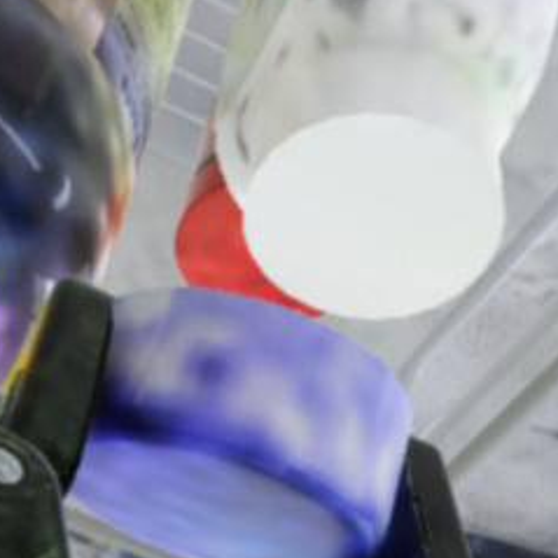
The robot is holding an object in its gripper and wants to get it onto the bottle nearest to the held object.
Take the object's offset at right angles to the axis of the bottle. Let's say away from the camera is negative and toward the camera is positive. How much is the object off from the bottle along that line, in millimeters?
+1 mm
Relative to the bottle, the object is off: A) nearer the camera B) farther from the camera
A
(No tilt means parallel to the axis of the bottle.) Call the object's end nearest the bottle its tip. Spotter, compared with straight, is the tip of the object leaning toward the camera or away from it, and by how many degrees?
Toward the camera, 18°
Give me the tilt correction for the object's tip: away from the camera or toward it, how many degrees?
Away from the camera, 18°
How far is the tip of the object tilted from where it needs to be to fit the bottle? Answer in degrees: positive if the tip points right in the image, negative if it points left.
+9°
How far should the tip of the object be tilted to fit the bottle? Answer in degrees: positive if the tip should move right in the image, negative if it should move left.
-9°
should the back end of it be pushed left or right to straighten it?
right
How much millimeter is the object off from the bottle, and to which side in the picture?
13 mm to the left
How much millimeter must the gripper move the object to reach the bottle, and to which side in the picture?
13 mm to the right
